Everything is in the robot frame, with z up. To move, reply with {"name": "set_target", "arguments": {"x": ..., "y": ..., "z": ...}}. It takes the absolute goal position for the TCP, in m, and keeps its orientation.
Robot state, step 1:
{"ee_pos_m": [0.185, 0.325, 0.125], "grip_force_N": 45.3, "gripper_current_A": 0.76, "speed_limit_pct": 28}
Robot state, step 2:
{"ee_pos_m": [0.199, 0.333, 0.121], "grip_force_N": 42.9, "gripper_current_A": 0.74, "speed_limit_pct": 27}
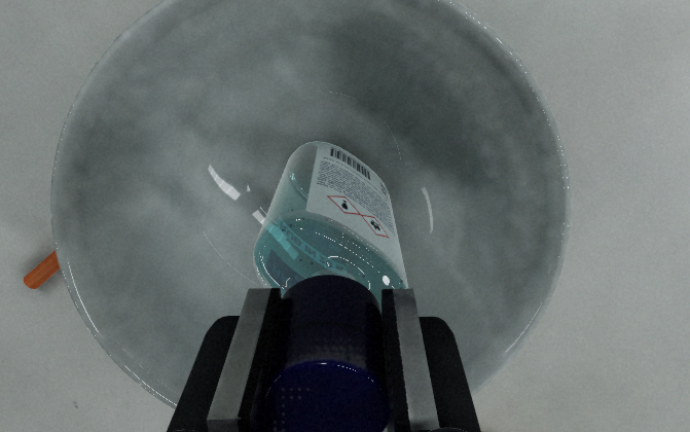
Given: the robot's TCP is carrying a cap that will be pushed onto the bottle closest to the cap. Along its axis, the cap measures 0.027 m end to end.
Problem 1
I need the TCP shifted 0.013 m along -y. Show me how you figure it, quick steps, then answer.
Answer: Now at [0.199, 0.333, 0.121]
Move by [0.000, -0.013, 0.000]
x: 0.199 + 0.000 = 0.199
y: 0.333 - 0.013 = 0.320
z: 0.121 + 0.000 = 0.121
Answer: {"name": "set_target", "arguments": {"x": 0.199, "y": 0.320, "z": 0.121}}
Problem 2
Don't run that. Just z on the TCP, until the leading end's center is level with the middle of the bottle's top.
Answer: {"name": "set_target", "arguments": {"x": 0.199, "y": 0.333, "z": 0.098}}
